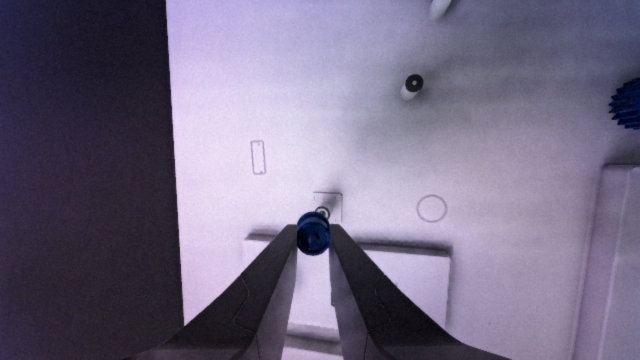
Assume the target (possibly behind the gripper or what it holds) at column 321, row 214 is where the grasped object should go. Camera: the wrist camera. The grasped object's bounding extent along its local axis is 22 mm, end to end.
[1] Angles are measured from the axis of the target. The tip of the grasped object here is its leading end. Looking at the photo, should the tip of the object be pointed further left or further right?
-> It should be pointed further right.

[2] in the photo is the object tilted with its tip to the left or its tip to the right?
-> left

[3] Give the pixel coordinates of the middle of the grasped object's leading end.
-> (313, 227)

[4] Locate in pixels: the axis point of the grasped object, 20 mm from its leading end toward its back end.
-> (313, 244)

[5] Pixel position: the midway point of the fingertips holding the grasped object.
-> (310, 235)

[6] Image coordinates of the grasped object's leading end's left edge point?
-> (296, 227)

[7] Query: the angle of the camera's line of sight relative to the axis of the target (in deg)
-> 18°

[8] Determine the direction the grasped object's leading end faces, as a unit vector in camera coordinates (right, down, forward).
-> [-0.03, -0.11, 0.99]

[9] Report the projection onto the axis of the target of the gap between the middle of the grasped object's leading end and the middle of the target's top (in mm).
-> 19.8 mm

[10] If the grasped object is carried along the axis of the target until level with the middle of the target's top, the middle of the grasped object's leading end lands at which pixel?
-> (321, 215)

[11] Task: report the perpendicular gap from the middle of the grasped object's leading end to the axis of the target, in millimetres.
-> 0.5 mm
